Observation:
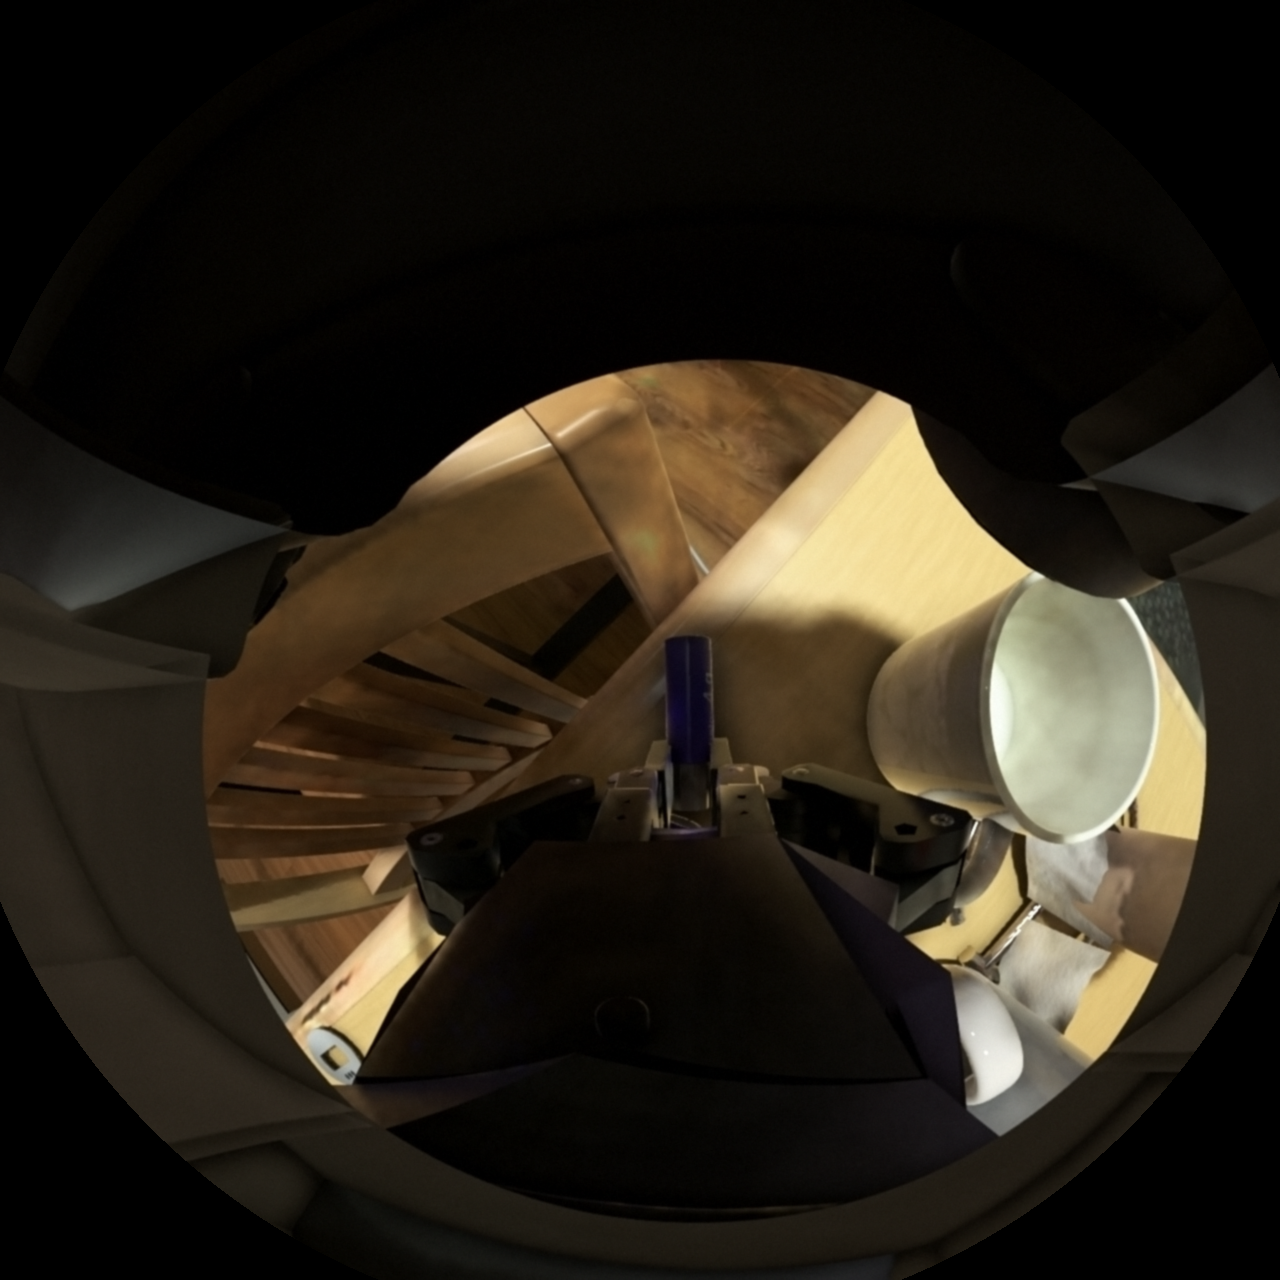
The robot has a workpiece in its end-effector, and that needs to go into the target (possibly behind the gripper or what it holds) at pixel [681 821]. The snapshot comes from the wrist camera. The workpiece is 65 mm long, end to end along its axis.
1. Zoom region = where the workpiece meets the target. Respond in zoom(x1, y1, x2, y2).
zoom(610, 620, 840, 850)
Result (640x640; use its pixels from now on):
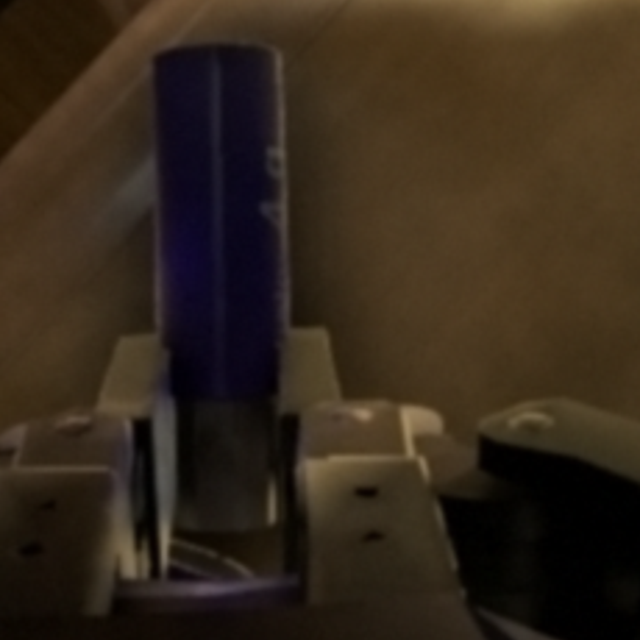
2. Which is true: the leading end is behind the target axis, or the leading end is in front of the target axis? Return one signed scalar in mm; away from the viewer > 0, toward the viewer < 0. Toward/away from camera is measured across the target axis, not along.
-5.6
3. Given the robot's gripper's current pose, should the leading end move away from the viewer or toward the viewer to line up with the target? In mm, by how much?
5.6 mm away
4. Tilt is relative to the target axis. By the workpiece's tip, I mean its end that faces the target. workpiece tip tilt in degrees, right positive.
21
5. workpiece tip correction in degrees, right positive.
-21
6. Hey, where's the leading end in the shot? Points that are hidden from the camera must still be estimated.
[226, 523]
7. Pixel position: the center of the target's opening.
[197, 560]
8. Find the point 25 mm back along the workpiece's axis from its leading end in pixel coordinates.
[224, 343]
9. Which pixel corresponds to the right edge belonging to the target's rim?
[248, 578]
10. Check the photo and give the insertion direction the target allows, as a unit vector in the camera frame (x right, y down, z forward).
[-0.34, 0.93, -0.13]
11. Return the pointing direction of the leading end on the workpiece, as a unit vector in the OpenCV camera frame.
[0.01, 0.98, -0.19]
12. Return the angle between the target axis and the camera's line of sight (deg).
79
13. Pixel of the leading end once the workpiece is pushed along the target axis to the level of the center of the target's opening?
[207, 571]
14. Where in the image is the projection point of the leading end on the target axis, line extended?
[215, 513]
